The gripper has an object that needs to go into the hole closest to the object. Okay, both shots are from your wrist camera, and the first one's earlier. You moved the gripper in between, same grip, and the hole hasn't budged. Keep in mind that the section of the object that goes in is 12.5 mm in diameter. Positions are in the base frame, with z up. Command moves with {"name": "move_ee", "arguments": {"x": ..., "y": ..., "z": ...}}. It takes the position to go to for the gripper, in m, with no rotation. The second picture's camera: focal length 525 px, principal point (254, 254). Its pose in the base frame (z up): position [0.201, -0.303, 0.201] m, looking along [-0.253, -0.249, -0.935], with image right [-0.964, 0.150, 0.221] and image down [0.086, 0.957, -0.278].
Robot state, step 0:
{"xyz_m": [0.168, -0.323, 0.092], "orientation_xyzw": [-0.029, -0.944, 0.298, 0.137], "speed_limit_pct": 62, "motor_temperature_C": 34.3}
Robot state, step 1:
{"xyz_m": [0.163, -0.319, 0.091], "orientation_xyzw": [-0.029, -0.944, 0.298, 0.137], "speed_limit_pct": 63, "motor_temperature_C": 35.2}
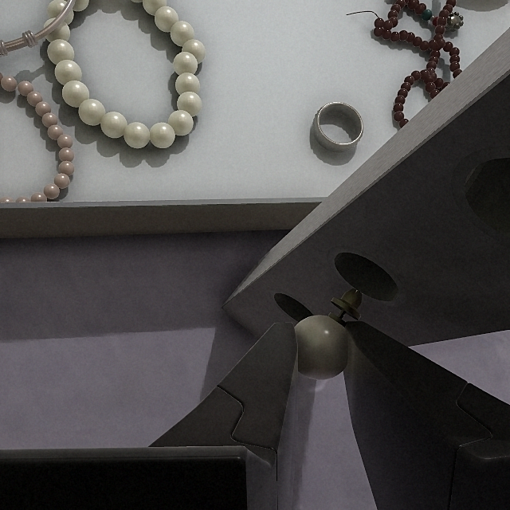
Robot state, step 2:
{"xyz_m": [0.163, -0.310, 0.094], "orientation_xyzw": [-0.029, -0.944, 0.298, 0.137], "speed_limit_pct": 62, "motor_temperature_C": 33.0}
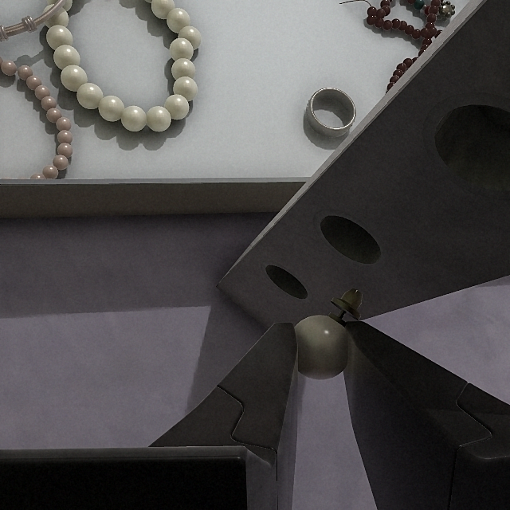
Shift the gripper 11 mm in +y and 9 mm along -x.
{"name": "move_ee", "arguments": {"x": 0.154, "y": -0.299, "z": 0.094}}

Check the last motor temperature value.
33.0 C
